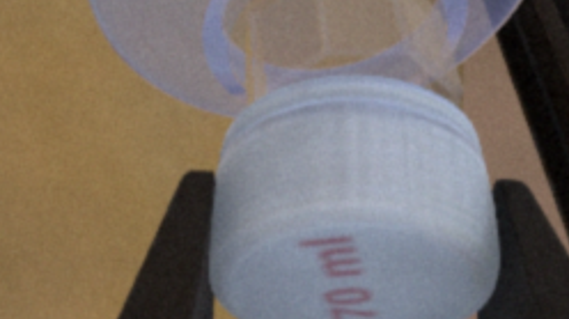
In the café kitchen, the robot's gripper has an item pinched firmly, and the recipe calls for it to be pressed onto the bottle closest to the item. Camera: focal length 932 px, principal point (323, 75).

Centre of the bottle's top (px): (355, 121)
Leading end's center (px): (350, 156)
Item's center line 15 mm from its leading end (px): (352, 262)
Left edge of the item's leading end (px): (224, 165)
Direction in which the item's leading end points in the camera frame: [0.00, -0.76, 0.65]
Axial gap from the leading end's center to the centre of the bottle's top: 3.6 mm
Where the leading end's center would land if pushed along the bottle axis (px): (346, 133)
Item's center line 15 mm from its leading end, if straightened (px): (368, 258)
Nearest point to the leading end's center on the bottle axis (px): (359, 143)
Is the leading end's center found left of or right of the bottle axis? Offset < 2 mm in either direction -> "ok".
ok
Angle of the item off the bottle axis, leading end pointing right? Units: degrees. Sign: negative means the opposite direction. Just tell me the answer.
7.3
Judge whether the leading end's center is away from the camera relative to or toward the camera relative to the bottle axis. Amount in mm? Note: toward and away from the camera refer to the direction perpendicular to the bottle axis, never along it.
Away, 2.0 mm
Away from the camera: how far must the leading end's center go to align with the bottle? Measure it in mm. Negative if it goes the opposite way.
-2.0
